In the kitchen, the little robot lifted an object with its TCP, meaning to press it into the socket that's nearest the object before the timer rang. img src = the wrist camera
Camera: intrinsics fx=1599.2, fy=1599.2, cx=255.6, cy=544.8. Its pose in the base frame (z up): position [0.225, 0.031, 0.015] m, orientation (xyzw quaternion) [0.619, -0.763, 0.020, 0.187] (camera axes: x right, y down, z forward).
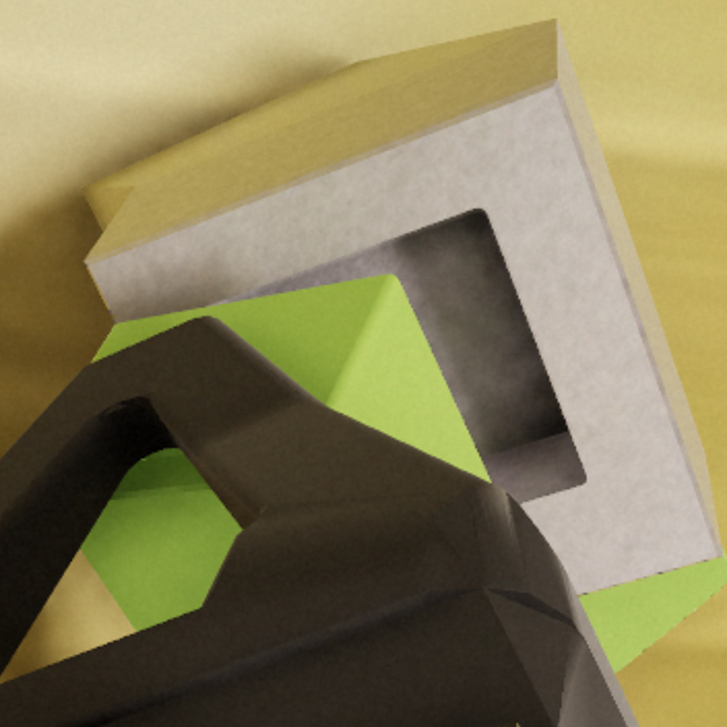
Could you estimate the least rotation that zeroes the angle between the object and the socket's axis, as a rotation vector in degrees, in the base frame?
[14, 13, -4]
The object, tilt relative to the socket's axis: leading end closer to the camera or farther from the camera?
closer
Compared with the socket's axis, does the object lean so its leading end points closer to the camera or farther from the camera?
closer
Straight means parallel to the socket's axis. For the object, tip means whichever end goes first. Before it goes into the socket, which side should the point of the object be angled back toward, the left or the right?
It should be angled back toward the left.
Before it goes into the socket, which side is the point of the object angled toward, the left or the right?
It's angled toward the right.
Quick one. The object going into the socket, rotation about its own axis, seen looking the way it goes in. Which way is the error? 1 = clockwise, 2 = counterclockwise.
1
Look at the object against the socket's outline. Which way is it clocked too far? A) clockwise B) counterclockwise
A
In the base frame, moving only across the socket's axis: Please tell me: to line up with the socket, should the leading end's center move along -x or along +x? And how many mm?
5.2 mm -x
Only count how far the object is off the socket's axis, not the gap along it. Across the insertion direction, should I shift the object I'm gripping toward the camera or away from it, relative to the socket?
I should shift it away from the camera.
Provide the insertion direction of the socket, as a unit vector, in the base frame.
[0.24, -0.49, -0.84]
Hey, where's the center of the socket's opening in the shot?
[389, 399]
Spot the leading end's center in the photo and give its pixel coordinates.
[313, 424]
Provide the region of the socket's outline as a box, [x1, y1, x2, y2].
[187, 205, 589, 566]
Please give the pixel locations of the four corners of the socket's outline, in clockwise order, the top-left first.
[187, 313], [483, 205], [589, 483], [308, 566]
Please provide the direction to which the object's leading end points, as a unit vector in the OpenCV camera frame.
[0.34, -0.70, 0.63]
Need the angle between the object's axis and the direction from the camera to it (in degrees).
46
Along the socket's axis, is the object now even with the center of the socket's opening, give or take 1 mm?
no
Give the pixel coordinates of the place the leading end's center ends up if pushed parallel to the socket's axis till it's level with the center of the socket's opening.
[331, 360]
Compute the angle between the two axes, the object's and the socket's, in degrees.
20
